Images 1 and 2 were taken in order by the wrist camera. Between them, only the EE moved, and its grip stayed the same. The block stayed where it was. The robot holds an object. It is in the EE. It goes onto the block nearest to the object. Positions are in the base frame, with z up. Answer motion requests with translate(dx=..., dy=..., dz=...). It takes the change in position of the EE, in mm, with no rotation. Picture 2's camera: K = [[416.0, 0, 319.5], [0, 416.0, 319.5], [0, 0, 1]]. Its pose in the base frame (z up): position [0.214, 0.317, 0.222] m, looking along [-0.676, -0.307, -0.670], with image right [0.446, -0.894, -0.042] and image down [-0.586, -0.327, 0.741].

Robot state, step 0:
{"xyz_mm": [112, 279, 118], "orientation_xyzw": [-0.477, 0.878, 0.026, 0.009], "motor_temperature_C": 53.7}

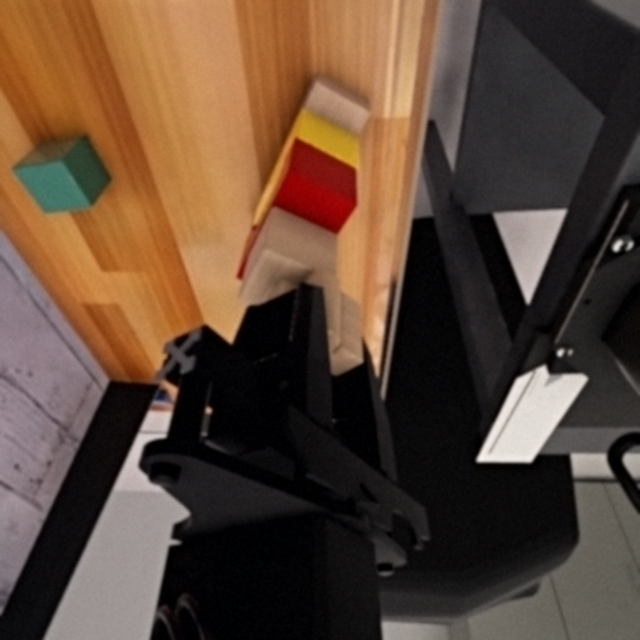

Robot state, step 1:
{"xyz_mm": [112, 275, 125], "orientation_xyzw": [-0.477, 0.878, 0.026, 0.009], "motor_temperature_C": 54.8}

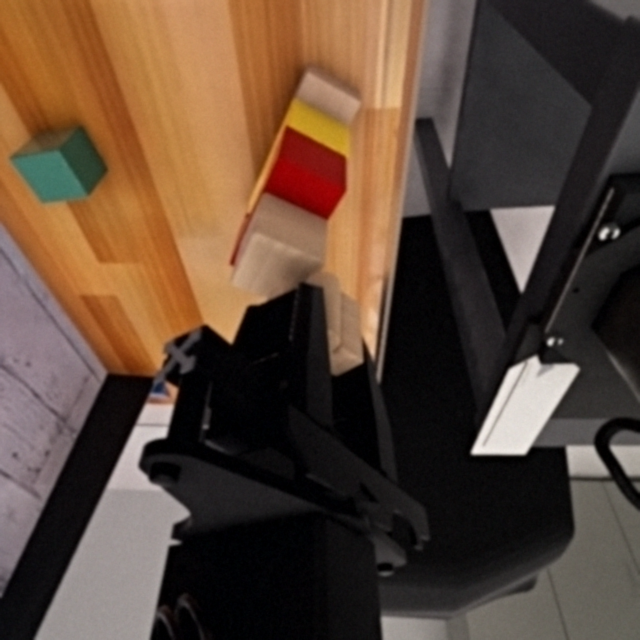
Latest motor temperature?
54.8 C
